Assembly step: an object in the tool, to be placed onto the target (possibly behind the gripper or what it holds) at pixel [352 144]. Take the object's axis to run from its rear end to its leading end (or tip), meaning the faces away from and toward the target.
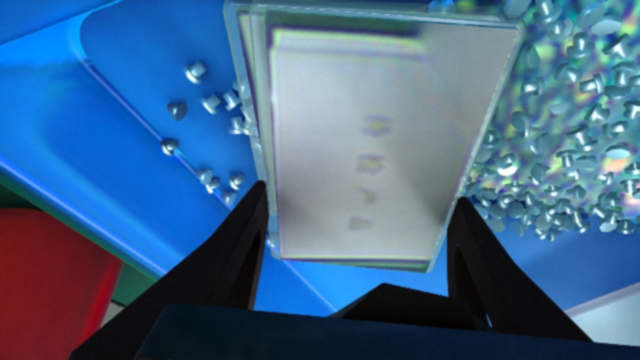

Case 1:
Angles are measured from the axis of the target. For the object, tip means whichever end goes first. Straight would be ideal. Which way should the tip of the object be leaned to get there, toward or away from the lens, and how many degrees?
Toward the lens, 6.7°
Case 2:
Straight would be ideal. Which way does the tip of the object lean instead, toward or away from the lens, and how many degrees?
Away from the lens, 6.7°
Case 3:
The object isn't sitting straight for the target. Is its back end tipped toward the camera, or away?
Toward
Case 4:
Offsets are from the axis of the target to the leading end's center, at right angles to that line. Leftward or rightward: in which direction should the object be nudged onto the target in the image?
Leftward
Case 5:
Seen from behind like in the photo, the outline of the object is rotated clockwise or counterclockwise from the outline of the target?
clockwise
